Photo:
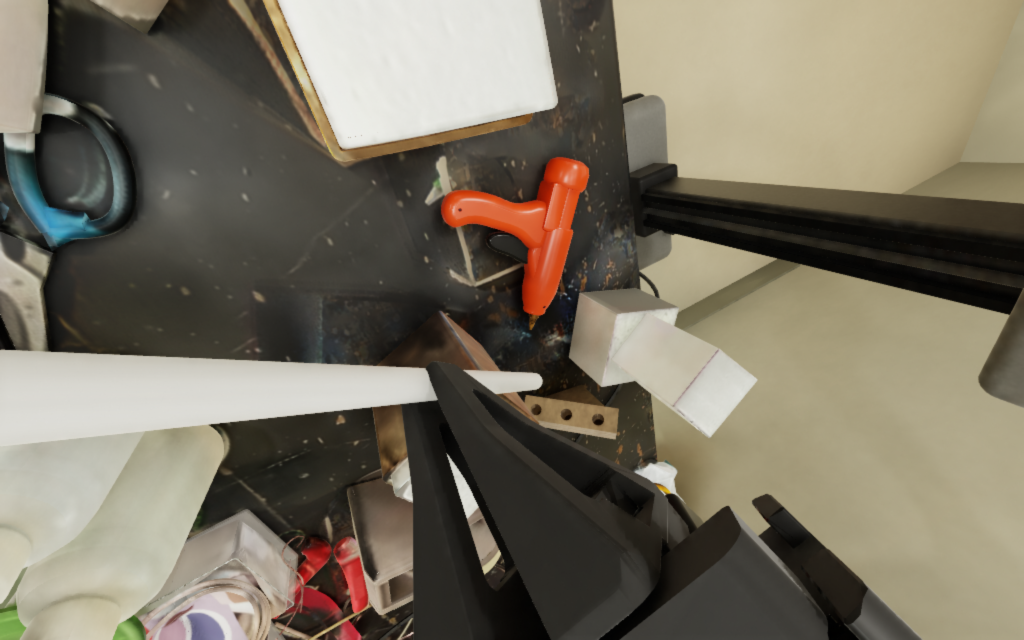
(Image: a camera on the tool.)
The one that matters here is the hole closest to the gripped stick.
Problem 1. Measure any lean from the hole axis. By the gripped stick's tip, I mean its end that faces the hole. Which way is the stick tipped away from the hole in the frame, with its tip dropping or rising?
rising
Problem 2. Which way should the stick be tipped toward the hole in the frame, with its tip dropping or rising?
dropping
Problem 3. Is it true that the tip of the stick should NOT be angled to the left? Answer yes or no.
no
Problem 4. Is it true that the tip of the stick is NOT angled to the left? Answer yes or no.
yes
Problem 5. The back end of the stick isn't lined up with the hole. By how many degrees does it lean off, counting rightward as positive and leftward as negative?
-7°
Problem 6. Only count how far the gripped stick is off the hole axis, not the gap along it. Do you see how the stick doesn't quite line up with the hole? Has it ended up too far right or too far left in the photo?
It's ended up too far left.
